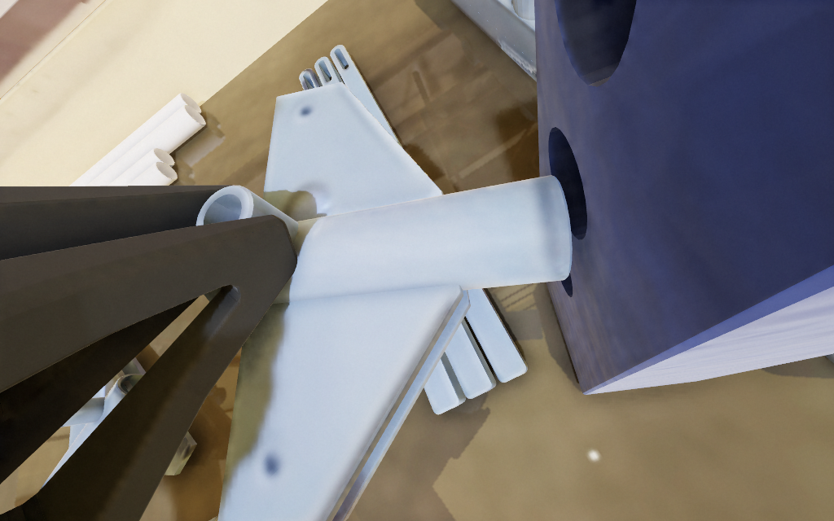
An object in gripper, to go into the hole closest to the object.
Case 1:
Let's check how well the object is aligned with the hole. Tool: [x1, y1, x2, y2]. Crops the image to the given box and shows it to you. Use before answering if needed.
[190, 0, 660, 470]
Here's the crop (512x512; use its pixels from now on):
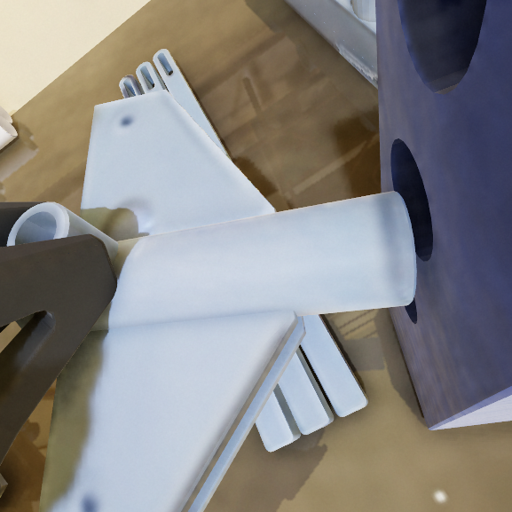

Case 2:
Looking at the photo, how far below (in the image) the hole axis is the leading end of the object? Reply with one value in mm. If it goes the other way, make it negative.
8.4

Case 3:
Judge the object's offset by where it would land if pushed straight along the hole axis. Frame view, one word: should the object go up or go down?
up

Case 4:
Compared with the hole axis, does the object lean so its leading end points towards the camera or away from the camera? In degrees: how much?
Away, 1°

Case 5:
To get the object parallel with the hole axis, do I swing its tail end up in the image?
No

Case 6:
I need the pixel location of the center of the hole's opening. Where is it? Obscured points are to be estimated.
(409, 202)

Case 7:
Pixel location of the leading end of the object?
(401, 248)

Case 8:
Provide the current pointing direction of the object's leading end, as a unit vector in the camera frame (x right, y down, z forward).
[0.96, -0.13, -0.25]

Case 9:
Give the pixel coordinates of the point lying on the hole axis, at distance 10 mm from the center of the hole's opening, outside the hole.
(357, 217)

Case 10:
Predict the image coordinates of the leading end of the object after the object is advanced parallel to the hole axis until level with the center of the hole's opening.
(419, 243)

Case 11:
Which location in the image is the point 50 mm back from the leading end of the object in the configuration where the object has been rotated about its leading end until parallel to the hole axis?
(184, 306)
